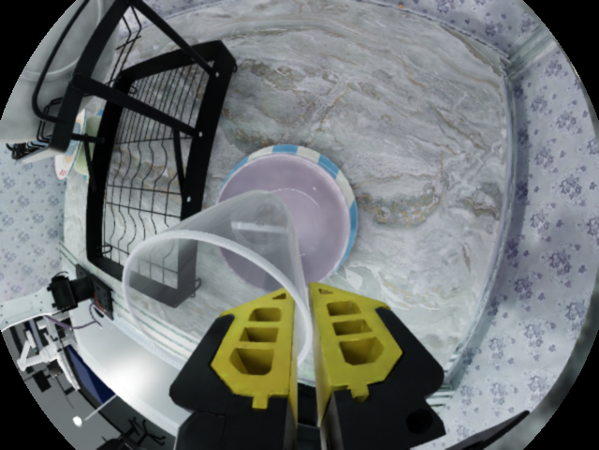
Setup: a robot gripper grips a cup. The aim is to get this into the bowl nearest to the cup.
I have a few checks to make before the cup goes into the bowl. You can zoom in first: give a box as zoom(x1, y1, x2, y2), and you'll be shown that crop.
zoom(40, 70, 350, 380)
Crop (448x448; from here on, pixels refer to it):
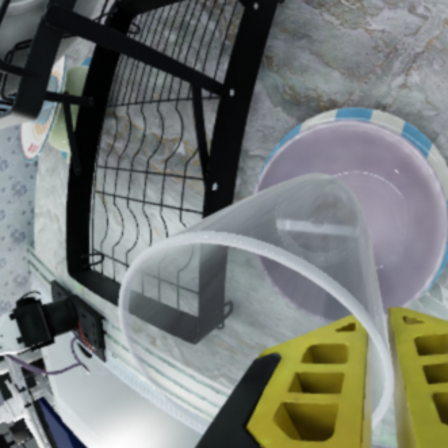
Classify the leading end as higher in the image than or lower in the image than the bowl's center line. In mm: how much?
higher, 7.9 mm
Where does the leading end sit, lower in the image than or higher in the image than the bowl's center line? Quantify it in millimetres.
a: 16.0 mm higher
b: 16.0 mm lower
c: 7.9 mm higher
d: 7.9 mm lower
c
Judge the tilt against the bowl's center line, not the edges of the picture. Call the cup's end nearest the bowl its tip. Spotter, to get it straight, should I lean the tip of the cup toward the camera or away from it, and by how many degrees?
Toward the camera, 5°
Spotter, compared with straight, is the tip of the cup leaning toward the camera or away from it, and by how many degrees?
Away from the camera, 5°
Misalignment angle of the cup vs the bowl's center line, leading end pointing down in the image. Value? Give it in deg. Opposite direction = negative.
-17
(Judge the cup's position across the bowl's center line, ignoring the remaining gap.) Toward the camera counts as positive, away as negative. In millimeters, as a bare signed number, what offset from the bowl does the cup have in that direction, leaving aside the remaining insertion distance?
-7.6
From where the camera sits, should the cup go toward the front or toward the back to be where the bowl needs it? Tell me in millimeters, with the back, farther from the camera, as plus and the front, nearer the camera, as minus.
-7.6 mm
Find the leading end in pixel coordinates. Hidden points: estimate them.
[318, 218]
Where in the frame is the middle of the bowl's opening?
[340, 225]
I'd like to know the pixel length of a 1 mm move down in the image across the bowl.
1.4
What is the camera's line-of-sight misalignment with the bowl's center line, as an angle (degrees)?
16 degrees
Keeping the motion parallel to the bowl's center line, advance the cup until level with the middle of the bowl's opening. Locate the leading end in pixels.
[328, 216]
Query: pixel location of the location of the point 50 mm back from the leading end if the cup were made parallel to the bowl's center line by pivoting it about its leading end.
[286, 223]
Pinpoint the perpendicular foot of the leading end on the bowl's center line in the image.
[331, 227]
